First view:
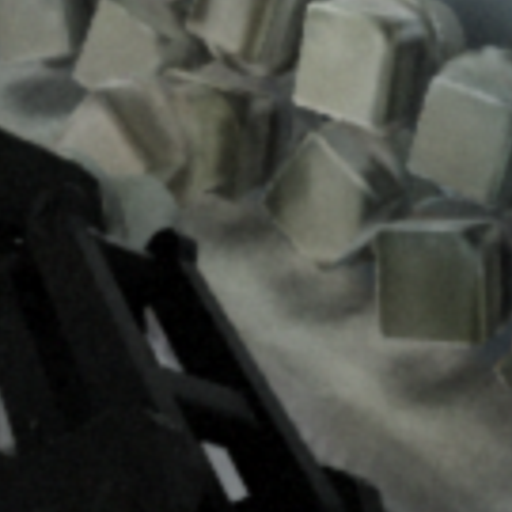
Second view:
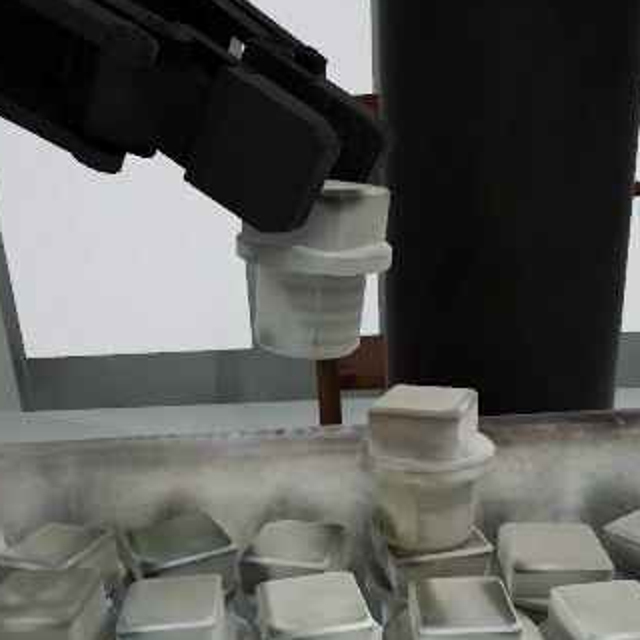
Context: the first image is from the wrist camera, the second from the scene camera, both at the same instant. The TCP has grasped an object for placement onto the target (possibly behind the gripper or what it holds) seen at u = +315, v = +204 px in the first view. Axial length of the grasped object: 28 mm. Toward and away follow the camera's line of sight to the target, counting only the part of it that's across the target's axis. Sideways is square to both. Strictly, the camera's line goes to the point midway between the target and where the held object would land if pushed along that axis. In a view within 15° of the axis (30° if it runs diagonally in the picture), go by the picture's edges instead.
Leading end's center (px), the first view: (141, 238)
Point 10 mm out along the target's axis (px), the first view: (282, 215)
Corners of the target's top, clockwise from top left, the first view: (309, 129), (380, 204), (320, 277), (254, 203)
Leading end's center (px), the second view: (306, 343)
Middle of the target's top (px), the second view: (295, 537)
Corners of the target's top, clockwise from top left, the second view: (270, 514), (350, 522), (324, 564), (236, 554)
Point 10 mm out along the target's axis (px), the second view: (292, 493)
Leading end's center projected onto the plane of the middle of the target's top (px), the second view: (318, 536)
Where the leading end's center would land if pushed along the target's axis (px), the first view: (294, 191)
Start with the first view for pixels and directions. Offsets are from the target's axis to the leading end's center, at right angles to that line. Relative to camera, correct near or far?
Near
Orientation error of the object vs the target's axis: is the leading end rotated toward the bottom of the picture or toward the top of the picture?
Down
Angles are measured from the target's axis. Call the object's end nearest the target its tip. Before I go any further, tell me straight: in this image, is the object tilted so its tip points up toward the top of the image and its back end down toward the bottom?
No
